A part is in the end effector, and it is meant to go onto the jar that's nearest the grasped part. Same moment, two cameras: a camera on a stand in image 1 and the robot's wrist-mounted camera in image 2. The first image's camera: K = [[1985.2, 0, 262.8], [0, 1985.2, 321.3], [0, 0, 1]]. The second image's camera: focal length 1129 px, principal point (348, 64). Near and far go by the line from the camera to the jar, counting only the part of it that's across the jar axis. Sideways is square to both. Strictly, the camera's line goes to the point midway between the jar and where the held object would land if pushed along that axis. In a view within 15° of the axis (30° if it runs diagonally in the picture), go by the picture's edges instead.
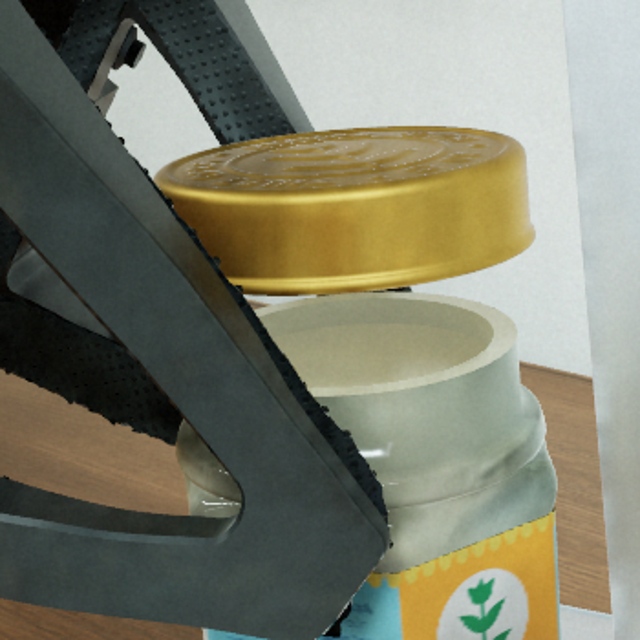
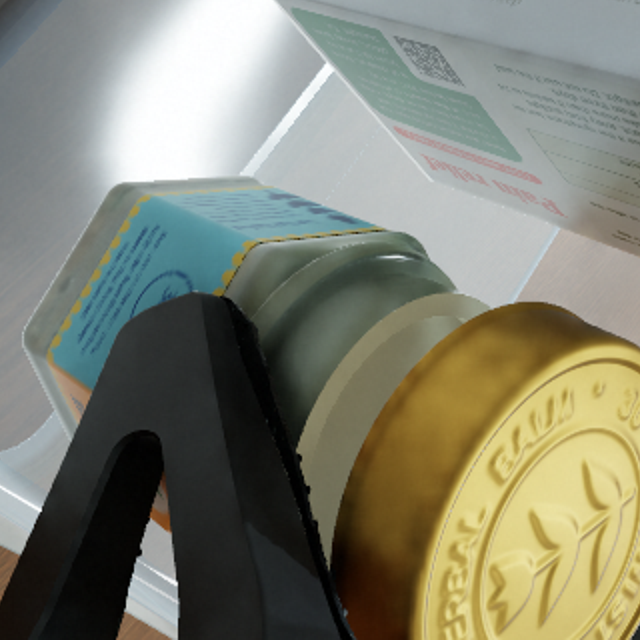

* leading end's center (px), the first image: (344, 252)
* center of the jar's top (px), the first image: (352, 339)
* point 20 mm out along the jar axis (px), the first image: (338, 158)
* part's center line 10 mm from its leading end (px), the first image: (337, 159)
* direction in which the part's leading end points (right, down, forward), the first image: [0.09, 0.97, 0.24]
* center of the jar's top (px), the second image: (414, 454)
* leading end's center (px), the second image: (485, 495)
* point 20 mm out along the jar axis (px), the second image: (567, 541)
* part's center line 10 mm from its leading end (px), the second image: (563, 542)
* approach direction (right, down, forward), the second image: [-0.67, -0.15, 0.73]
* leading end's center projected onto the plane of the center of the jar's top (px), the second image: (415, 455)
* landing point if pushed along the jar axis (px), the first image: (351, 340)

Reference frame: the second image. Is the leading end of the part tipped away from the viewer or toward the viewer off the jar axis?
away

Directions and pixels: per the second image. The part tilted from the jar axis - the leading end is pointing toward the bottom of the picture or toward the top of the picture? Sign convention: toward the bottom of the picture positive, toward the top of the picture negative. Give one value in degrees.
-1
